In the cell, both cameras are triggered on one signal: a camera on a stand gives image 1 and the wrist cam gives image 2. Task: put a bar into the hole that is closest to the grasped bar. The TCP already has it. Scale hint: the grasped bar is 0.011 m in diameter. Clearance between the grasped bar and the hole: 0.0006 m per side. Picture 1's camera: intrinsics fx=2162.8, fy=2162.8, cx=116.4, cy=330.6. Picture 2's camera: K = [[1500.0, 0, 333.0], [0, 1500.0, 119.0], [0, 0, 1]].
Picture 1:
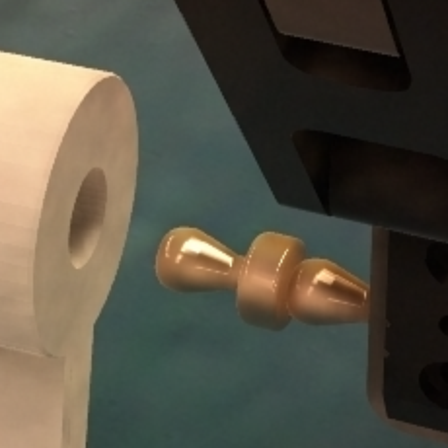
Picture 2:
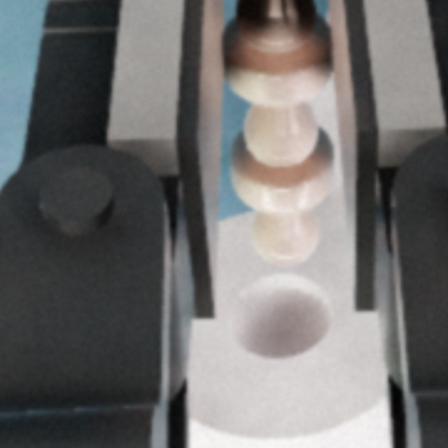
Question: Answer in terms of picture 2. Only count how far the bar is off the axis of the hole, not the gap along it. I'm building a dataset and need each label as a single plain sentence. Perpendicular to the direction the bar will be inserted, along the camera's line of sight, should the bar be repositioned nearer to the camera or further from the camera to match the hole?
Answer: It should be repositioned nearer to the camera.

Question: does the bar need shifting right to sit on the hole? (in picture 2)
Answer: no

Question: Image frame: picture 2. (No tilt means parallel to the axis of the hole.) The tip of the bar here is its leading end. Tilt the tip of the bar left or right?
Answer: Right

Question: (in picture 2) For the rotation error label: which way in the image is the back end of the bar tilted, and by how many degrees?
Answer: Right, 3°
